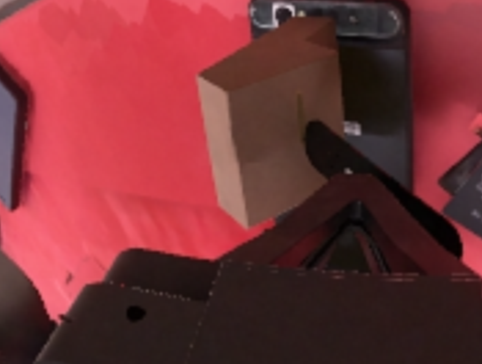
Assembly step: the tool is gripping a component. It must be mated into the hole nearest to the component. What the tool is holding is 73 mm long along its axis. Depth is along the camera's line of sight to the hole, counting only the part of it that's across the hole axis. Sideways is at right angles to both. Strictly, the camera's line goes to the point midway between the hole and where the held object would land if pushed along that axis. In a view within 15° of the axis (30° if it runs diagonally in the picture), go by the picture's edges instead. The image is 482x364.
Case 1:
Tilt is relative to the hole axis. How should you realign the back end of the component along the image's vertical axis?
Tilt it up

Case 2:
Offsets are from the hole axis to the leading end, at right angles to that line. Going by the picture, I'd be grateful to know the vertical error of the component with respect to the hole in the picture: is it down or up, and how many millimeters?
Down, 3.9 mm

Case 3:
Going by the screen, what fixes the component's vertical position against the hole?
Bring it higher
